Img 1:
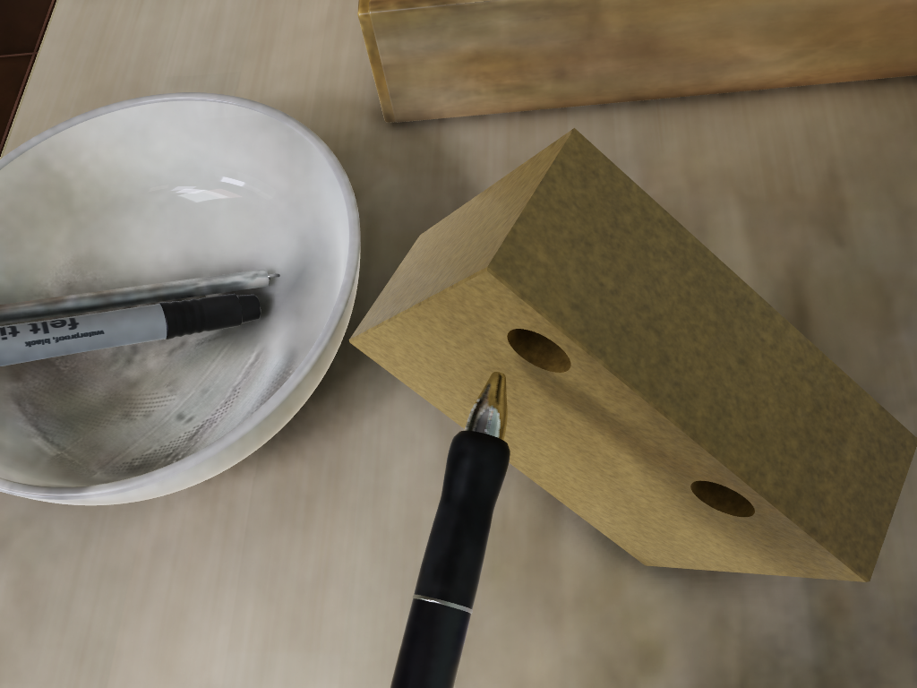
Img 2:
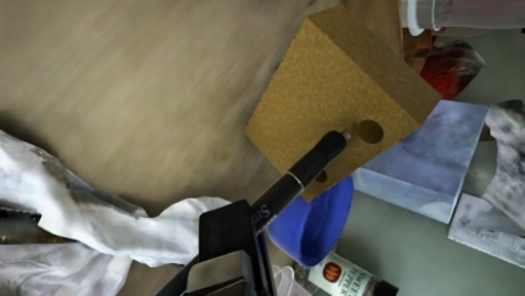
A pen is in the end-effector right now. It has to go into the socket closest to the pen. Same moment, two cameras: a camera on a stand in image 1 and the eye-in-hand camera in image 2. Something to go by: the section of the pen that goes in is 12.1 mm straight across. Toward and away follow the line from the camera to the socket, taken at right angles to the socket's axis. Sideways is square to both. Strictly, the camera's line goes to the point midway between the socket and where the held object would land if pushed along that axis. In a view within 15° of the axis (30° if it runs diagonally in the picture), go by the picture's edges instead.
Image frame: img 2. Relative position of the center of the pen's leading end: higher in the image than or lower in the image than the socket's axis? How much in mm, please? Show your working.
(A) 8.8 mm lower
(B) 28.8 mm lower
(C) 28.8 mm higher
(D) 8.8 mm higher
Leading end at (355, 122), socket at (370, 132)
Gap along the axis ≈ 5.3 mm
Pushed straight in, it lands at (359, 118)
Its miss has a component of 17.1 px up in the image
Scale that way ≈ 1.95 px/mm
Offset = 17.1 / 1.95 = 8.8 mm
Answer: D
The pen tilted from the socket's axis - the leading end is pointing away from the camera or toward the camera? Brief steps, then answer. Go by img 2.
Leading end at (355, 122)
50 mm back along its center line: (288, 186)
If it were straight, that would be at (298, 174)
The difference has a component of 19.4 px away from the camera
At about 1.38 px/mm, that's 19.4 / 1.38 = 14.1 mm
Its tail end leans asin(14.1 / 50) = 16° that way, so its leading end points toward the camera
Answer: Toward
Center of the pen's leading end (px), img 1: (499, 373)
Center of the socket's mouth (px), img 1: (538, 351)
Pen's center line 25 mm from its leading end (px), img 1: (469, 492)
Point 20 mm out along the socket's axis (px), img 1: (491, 434)
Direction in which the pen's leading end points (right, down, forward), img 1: [0.24, -0.92, 0.32]
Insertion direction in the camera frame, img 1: [0.48, -0.78, 0.39]
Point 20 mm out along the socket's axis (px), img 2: (352, 150)
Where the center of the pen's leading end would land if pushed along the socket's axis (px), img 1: (511, 353)
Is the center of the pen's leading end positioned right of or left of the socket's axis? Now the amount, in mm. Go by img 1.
4.6 mm left
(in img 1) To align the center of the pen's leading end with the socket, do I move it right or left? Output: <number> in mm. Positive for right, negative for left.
4.6
